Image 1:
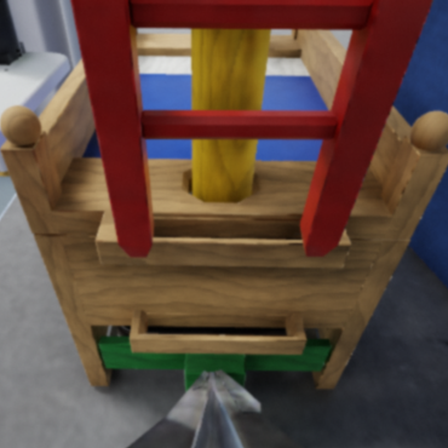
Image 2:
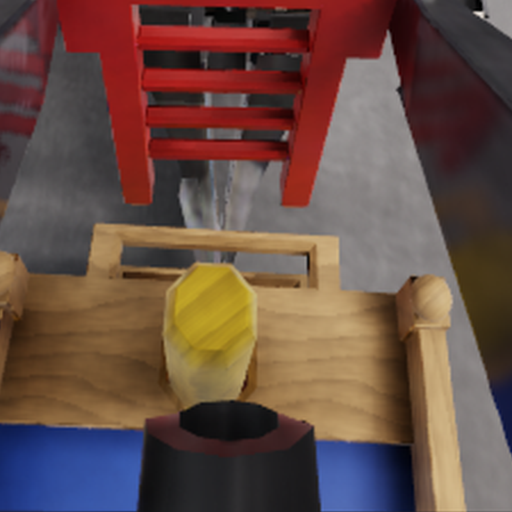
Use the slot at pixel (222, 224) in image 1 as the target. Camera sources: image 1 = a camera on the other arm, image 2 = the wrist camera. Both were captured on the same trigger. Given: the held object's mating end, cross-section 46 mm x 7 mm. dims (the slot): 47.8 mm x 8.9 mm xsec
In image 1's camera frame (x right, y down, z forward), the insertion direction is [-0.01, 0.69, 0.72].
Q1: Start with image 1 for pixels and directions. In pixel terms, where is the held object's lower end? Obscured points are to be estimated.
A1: (226, 251)
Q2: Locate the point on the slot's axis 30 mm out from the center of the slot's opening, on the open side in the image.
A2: (230, 100)
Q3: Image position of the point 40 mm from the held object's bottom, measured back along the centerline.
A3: (245, 51)
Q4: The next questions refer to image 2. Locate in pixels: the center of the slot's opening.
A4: (214, 260)
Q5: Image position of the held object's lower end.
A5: (216, 198)
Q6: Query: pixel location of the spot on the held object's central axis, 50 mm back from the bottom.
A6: (220, 106)
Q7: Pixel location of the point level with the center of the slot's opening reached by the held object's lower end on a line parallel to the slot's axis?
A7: (216, 201)
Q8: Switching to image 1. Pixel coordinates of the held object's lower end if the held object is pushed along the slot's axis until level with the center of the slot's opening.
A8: (225, 261)
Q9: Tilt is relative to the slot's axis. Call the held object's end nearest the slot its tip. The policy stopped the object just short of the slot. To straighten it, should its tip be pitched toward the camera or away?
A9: Its tip should be pitched toward the camera.
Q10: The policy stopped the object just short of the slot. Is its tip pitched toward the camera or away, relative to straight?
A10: Its tip is pitched away from the camera.
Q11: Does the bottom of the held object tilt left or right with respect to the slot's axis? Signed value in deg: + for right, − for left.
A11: -1
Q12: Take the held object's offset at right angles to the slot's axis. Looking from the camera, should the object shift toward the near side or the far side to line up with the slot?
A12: Far side
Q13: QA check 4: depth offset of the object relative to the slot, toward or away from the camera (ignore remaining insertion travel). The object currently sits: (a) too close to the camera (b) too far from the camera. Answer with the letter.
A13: a
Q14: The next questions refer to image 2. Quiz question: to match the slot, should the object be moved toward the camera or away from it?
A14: Toward it
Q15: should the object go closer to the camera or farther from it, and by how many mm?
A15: closer to the camera, 13.7 mm
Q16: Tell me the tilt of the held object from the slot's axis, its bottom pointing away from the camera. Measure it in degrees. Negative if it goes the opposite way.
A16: -3
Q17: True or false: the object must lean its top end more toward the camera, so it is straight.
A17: True
